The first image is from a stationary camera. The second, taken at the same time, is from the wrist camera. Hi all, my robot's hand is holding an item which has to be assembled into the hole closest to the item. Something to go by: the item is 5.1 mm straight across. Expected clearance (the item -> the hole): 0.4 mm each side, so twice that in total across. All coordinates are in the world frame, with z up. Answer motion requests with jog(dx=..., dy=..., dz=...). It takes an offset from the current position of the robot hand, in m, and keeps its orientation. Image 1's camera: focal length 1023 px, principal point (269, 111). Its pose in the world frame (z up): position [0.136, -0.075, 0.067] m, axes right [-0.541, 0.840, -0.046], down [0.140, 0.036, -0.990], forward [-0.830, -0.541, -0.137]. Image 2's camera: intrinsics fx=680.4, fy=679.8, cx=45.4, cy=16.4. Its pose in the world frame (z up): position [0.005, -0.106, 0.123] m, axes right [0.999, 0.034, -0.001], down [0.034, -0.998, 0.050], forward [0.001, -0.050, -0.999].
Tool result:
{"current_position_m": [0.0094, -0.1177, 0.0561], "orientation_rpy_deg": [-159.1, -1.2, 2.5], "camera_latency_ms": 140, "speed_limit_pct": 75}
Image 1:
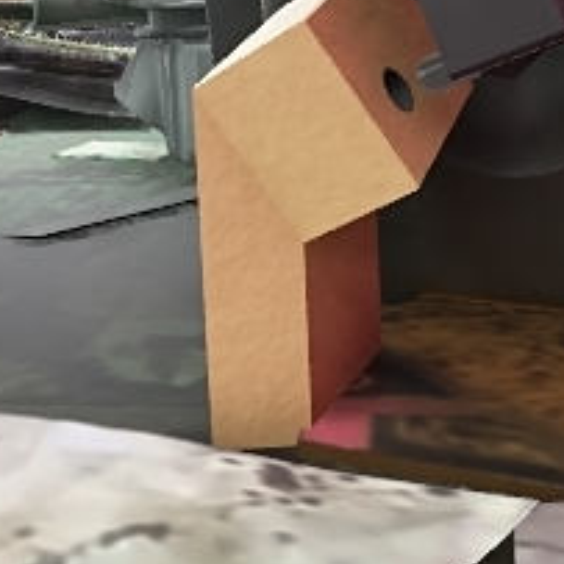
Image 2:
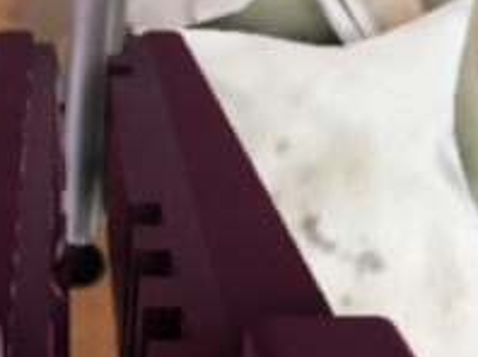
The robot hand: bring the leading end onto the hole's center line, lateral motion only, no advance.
jog(dx=-0.0003, dy=-0.0002, dz=0.0004)
